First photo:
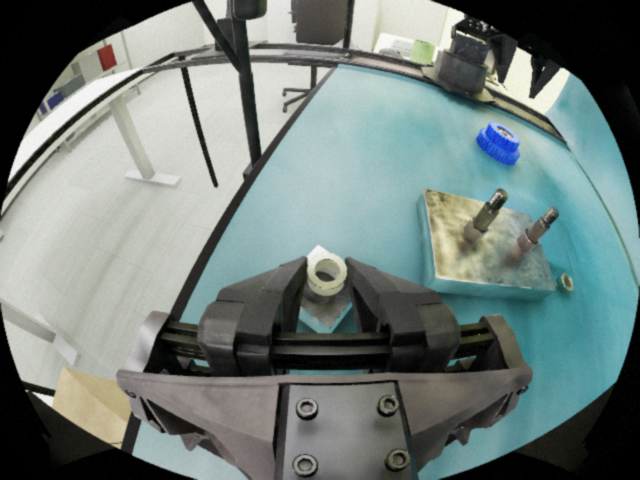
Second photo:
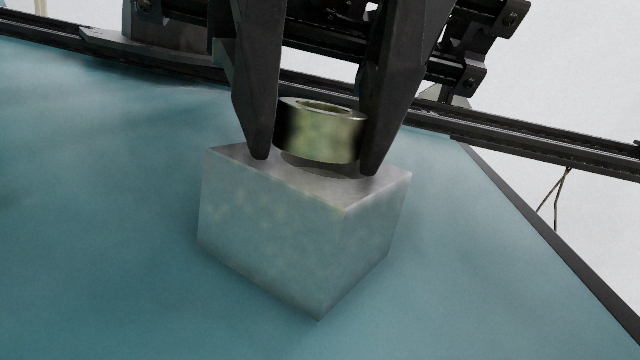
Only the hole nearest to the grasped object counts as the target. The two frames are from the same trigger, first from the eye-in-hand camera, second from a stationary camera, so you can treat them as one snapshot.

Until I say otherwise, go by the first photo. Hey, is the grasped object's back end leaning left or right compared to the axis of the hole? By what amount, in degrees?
0 deg

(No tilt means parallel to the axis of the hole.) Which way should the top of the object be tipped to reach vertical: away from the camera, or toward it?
away

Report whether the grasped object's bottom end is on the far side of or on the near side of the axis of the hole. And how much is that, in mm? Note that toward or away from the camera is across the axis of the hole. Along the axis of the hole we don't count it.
3 mm to the far side

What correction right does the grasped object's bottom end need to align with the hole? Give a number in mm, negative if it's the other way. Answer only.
-4
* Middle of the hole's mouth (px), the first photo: [319, 284]
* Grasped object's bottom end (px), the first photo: [326, 278]
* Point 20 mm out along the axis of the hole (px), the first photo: [320, 270]
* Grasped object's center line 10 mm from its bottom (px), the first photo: [327, 271]
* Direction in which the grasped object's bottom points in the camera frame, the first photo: [-0.04, 0.54, 0.84]
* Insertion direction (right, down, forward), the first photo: [-0.05, 0.57, 0.82]
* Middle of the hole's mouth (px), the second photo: [326, 161]
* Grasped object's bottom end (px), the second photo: [315, 149]
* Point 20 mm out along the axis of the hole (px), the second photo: [340, 93]
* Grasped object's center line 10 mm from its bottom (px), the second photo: [322, 114]
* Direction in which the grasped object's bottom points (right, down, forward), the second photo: [-0.20, 0.93, 0.30]
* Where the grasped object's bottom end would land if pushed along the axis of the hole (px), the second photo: [312, 162]
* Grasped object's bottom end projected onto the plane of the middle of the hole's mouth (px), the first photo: [325, 280]

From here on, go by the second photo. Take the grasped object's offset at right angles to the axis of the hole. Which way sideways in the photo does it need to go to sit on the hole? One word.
right

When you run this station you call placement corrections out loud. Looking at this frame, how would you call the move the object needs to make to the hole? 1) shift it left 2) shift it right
2
